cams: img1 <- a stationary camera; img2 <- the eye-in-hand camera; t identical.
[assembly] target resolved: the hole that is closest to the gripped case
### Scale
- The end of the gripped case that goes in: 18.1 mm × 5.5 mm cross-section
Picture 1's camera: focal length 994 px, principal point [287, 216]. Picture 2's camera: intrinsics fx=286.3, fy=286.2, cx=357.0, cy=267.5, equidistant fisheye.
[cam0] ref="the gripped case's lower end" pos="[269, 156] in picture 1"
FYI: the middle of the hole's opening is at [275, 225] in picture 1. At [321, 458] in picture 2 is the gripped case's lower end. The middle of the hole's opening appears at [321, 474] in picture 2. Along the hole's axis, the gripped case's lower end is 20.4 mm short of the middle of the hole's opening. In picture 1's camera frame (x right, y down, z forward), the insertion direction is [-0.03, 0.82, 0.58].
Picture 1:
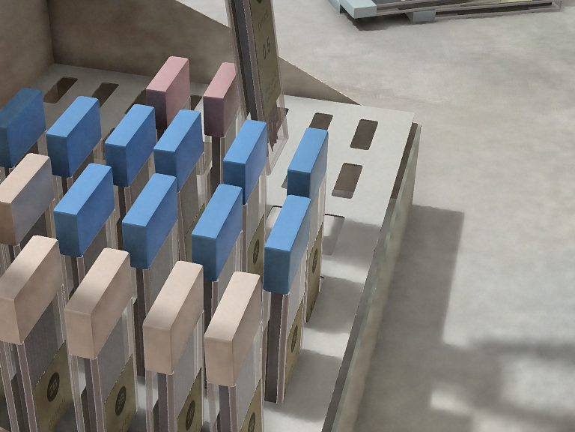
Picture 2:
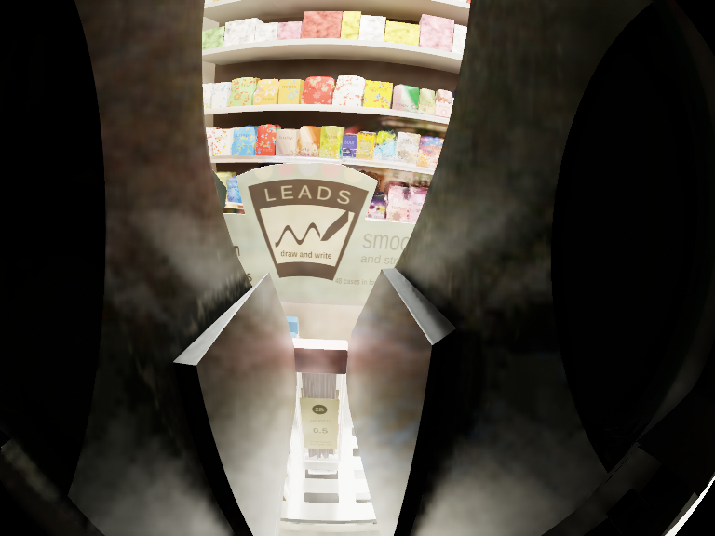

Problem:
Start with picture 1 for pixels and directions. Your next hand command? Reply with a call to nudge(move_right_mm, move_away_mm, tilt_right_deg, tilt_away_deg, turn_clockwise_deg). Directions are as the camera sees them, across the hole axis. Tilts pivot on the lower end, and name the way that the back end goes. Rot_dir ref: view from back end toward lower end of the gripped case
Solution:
nudge(1.6, -0.6, 7, -1, -1)

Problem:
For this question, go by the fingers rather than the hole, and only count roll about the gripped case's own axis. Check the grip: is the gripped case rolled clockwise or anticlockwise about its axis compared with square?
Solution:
Clockwise
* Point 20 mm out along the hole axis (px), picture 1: [276, 159]
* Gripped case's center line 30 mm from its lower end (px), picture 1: [255, 45]
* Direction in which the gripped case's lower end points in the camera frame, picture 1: [0.10, 0.82, 0.56]
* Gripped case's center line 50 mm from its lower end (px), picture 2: [319, 393]
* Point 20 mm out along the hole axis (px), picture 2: [321, 462]
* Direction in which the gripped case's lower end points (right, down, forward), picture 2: [-0.07, 0.92, 0.39]
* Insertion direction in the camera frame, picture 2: [-0.09, 0.86, 0.50]
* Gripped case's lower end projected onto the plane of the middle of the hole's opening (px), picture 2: [321, 471]
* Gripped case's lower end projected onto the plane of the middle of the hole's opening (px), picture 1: [268, 223]

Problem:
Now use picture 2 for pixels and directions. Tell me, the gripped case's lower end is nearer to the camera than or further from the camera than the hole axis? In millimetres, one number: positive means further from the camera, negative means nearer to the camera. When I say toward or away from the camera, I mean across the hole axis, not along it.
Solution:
1.7

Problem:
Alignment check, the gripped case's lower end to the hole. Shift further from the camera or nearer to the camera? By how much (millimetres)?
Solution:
Nearer, 1.7 mm
